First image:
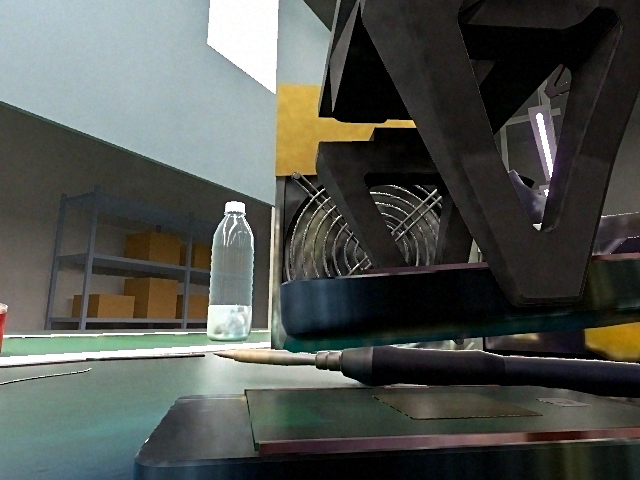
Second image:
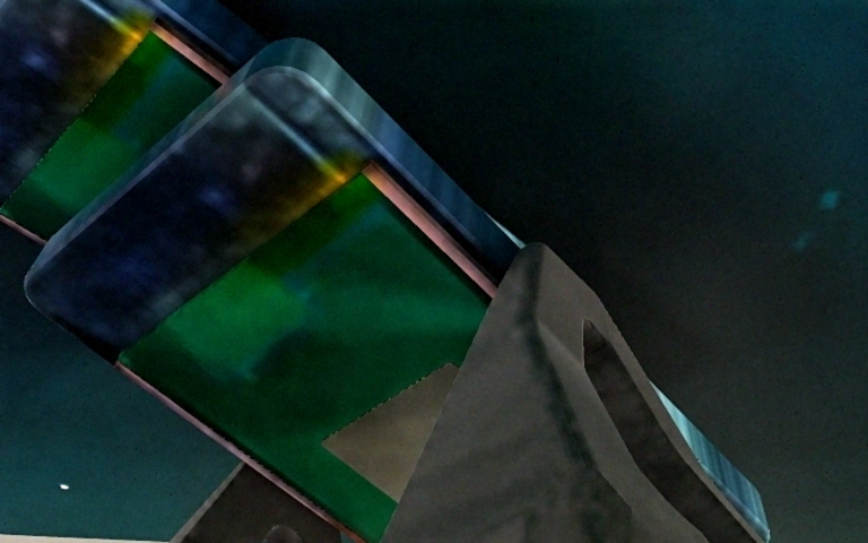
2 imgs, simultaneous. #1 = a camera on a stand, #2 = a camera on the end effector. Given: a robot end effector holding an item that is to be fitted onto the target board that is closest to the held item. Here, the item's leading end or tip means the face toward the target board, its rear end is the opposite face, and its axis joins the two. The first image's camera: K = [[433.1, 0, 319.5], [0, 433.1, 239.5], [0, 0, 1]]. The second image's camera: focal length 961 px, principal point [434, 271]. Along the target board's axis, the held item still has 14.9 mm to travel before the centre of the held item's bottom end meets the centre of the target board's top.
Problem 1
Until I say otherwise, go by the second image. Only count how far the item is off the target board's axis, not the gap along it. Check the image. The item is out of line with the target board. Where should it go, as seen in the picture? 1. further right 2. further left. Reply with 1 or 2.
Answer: 2
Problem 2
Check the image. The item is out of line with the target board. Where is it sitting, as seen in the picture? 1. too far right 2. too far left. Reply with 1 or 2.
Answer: 1
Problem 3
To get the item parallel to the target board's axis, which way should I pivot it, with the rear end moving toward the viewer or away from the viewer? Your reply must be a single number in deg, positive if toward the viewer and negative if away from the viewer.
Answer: -8
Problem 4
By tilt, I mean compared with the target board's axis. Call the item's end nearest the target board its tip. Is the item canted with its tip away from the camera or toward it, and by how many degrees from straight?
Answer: Tip away from the camera, 8°
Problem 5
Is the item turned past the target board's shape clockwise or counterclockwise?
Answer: clockwise
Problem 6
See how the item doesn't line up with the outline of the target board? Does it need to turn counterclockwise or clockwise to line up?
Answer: counterclockwise
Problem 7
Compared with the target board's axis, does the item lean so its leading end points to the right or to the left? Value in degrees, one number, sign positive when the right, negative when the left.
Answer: 0
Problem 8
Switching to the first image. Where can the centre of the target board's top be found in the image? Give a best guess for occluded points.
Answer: [440, 403]
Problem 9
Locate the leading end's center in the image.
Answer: [489, 332]
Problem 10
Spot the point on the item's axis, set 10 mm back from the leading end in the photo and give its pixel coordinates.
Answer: [482, 295]
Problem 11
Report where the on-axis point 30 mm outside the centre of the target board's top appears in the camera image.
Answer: [435, 267]
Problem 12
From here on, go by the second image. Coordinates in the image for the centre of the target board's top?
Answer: [289, 276]
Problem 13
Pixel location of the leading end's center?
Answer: [431, 373]
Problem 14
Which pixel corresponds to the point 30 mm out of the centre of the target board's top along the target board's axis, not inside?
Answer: [249, 422]
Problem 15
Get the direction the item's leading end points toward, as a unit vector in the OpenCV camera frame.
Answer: [0.06, -0.61, 0.79]
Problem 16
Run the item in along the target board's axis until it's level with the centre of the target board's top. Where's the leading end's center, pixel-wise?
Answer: [439, 304]
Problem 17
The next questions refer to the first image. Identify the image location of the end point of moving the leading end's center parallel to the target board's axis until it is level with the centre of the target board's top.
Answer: [492, 391]
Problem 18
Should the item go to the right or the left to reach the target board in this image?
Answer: The left
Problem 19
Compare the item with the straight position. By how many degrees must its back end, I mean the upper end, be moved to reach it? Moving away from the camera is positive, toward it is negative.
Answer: -4°
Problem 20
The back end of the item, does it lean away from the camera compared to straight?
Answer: Yes
